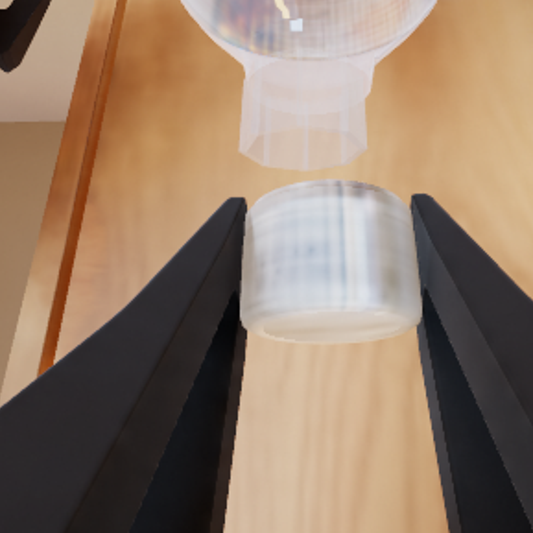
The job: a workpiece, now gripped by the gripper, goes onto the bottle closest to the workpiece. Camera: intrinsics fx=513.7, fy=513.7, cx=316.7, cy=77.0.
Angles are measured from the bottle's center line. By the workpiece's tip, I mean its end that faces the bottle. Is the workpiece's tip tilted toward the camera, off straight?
No.
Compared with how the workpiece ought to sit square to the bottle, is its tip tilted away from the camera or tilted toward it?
Away from the camera
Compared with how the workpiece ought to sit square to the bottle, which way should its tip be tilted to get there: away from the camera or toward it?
Toward it
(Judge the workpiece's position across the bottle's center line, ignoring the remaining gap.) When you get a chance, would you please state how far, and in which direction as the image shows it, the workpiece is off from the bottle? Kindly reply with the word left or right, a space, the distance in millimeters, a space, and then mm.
right 4.6 mm
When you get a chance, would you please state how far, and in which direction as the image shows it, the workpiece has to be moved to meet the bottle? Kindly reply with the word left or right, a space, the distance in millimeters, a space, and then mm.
left 4.6 mm
